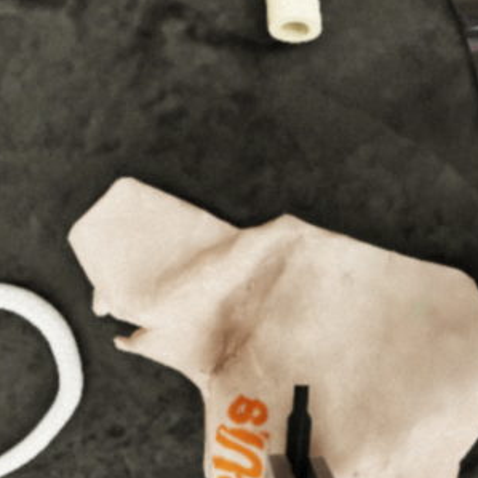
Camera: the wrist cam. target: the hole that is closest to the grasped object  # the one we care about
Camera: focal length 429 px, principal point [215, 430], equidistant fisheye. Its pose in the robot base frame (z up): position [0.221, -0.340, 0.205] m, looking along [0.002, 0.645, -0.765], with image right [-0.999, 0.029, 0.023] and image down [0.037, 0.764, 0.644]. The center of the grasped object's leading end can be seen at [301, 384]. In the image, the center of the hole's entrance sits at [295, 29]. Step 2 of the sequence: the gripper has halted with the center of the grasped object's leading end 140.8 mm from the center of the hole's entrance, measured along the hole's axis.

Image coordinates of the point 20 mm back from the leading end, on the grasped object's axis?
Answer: [298, 435]
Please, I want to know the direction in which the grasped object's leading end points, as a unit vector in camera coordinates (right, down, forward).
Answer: [0.01, -0.96, -0.27]
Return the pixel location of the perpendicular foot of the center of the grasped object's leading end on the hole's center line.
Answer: [301, 388]
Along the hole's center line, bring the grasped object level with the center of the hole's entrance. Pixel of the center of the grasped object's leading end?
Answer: [295, 37]
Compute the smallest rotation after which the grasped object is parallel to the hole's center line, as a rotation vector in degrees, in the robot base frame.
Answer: [-3, 0, 1]
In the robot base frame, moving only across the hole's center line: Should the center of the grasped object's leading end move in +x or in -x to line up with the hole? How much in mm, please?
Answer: +x, 1.4 mm
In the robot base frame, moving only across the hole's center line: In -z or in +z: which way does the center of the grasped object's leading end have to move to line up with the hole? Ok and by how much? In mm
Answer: +z, 5.7 mm
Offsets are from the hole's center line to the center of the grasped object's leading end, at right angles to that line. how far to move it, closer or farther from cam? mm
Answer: closer, 6.3 mm
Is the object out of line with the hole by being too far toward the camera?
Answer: No
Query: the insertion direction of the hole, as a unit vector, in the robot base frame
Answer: [-0.02, -0.93, -0.37]
